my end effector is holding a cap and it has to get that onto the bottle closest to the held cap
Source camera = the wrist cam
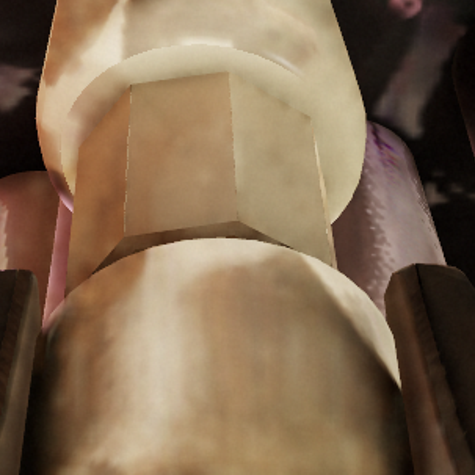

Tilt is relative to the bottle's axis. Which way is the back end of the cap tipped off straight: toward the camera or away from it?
The back end is tipped toward the camera.
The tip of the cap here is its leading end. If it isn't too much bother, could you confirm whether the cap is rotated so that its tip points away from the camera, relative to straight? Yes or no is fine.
Yes
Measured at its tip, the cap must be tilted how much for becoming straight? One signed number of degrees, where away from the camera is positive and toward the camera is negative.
-4°
